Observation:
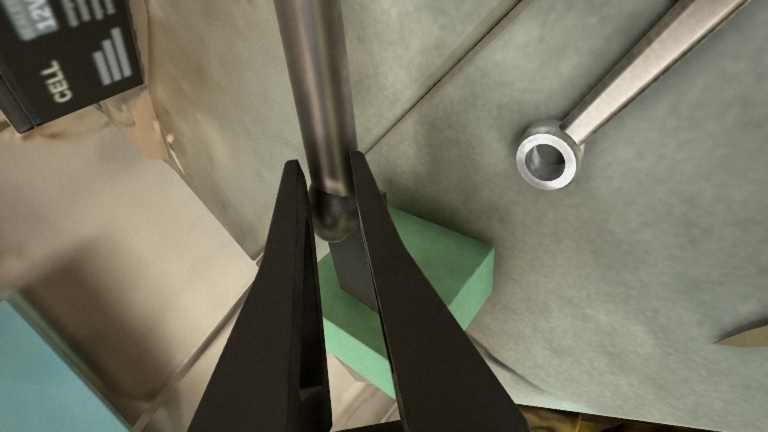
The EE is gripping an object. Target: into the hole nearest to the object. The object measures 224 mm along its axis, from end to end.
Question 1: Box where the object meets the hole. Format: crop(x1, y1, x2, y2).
crop(220, 0, 590, 370)
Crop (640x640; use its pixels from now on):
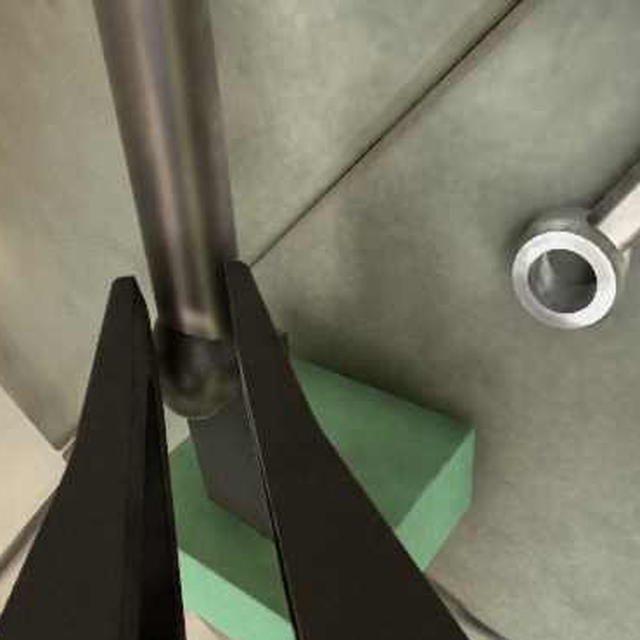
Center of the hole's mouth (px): (257, 522)
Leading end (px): (255, 527)
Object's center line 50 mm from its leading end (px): (226, 361)
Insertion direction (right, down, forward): [0.14, 0.76, 0.63]
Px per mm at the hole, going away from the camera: 3.2
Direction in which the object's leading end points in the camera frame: [0.09, 0.78, 0.62]
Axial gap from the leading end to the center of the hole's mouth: 6 mm
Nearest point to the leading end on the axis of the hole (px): (253, 508)
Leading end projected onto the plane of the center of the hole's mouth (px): (259, 541)
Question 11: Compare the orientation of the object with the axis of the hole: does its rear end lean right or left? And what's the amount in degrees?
Right, 3°
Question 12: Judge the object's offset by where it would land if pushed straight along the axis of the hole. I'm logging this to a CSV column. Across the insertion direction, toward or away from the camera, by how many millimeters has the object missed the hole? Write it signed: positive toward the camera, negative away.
6
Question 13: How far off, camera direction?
6 mm too close to the camera.
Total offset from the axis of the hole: 6 mm
